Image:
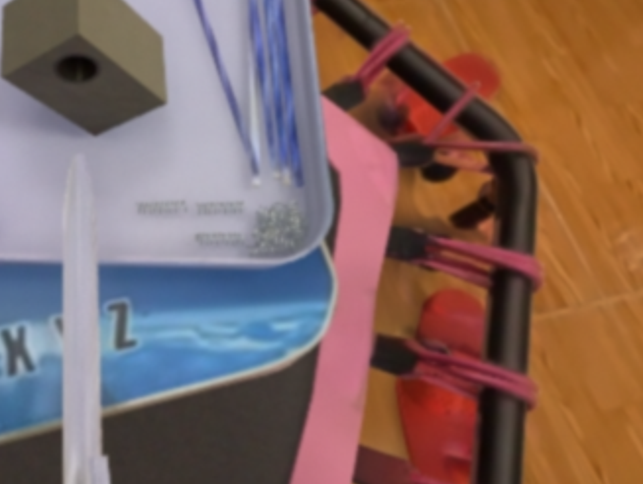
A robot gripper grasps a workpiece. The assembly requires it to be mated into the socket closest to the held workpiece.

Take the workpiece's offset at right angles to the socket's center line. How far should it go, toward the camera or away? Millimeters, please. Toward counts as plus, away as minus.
+2 mm
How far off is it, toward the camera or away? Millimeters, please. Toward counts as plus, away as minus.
-2 mm
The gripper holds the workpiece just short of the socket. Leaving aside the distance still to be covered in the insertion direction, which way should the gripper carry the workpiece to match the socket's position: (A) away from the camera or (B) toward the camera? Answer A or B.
B
